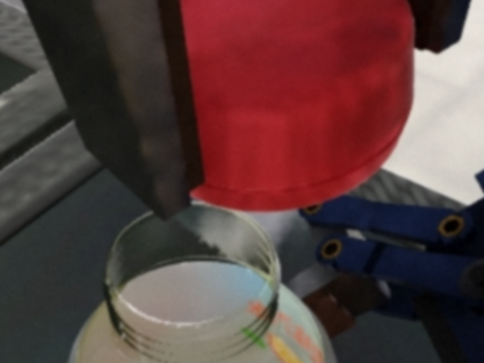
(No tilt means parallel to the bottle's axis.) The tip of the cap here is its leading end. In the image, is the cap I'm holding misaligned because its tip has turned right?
Yes
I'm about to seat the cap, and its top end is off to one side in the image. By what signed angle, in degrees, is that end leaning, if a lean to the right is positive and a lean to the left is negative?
-4°
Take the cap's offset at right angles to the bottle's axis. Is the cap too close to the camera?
No.
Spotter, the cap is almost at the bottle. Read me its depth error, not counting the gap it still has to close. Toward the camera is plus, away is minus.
-9.2 mm
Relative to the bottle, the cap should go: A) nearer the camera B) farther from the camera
A
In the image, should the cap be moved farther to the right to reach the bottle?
No
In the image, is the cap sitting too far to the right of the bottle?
Yes
